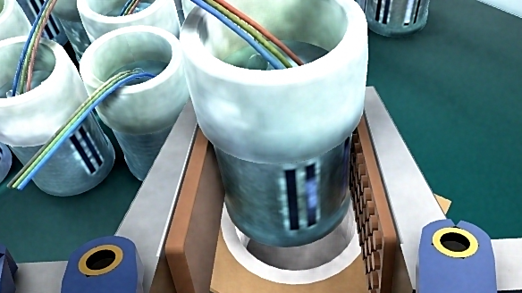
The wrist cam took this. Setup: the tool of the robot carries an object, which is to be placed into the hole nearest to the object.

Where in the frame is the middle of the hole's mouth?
(295, 214)
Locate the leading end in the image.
(288, 195)
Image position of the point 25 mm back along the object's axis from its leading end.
(282, 128)
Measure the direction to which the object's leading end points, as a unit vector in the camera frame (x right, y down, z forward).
[0.04, 0.62, 0.79]
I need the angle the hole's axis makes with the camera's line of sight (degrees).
32
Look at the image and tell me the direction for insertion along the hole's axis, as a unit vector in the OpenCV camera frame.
[0.02, 0.56, 0.83]
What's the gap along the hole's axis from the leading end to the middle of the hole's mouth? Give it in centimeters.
0.98 cm
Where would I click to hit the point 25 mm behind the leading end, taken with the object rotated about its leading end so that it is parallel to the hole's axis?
(285, 133)
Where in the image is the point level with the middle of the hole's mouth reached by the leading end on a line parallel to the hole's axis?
(289, 213)
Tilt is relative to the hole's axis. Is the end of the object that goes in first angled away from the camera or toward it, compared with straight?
toward
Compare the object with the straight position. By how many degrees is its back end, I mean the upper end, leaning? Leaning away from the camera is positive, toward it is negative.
+4°
